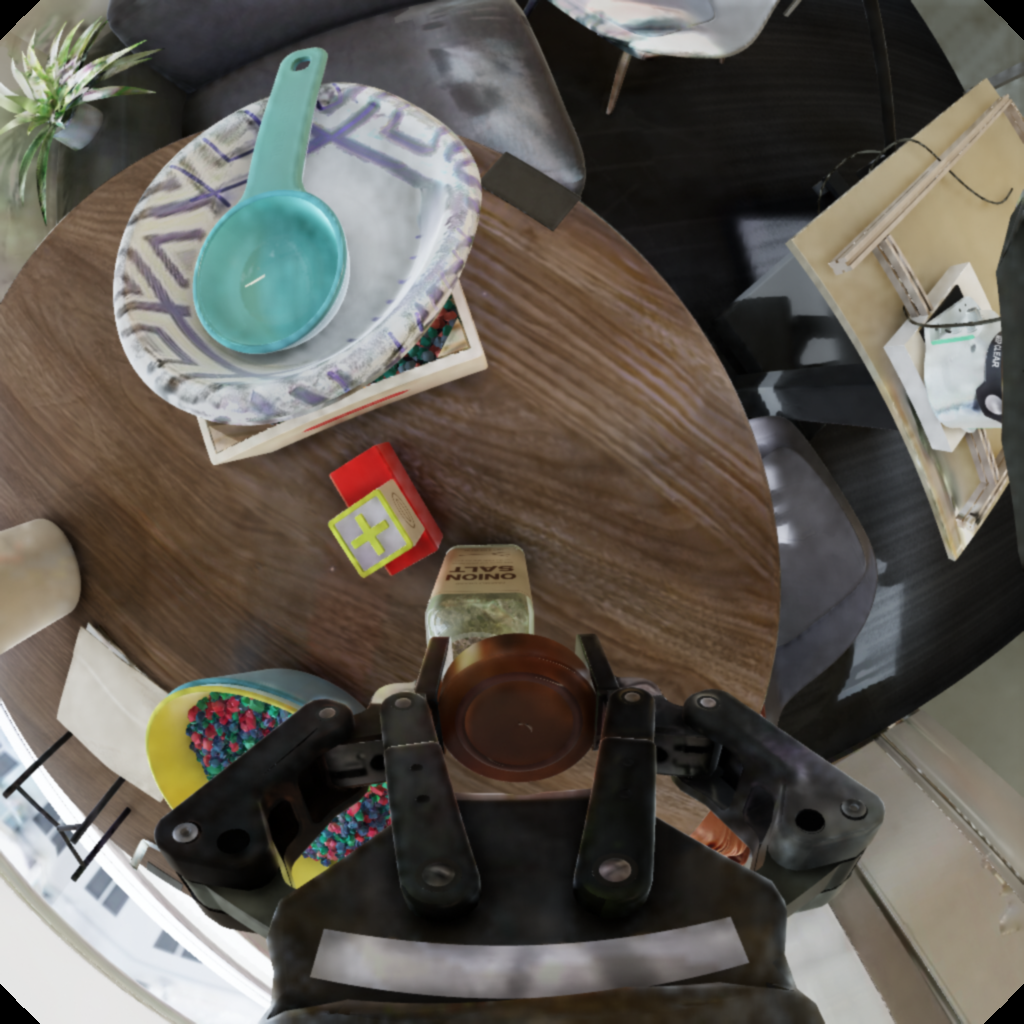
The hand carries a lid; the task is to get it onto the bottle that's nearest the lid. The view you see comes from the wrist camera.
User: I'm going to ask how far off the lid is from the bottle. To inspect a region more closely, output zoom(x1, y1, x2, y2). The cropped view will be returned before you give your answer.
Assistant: zoom(350, 450, 700, 800)
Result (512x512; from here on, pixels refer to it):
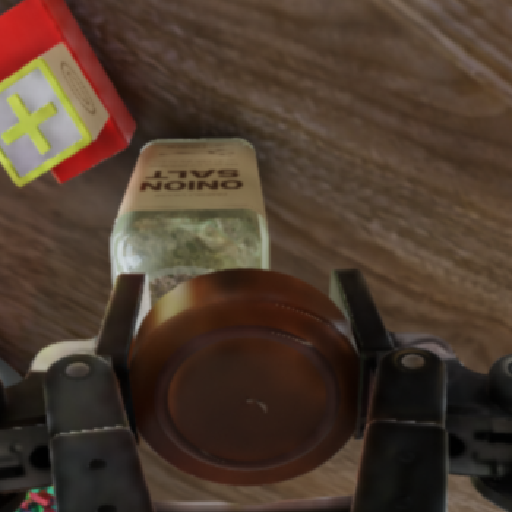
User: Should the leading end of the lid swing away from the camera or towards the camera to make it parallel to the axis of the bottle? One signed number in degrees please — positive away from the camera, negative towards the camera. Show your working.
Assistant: If it were straight, the lid would be seen about 35° from end-on
It's seen about 34° from end-on
Its tail end leans 35 - 34 = 1° towards the camera, so its leading end points away from the camera
Final answer: -1
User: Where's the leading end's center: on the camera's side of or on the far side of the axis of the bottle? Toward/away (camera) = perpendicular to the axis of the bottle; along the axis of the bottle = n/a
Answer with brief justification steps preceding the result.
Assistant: Leading end at [245, 367], bottle at [188, 334]
Gap along the axis ≈ 31.7 mm
Pushed straight on, it lands at [240, 292]
Its miss has a component of 43.2 px towards the camera
Scale that way ≈ 3.51 px/mm
Offset = 43.2 / 3.51 = 12.3 mm
Final answer: Camera's side
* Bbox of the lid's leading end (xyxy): [132, 267, 358, 451]
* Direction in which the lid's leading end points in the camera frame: [-0.02, -0.20, 0.98]
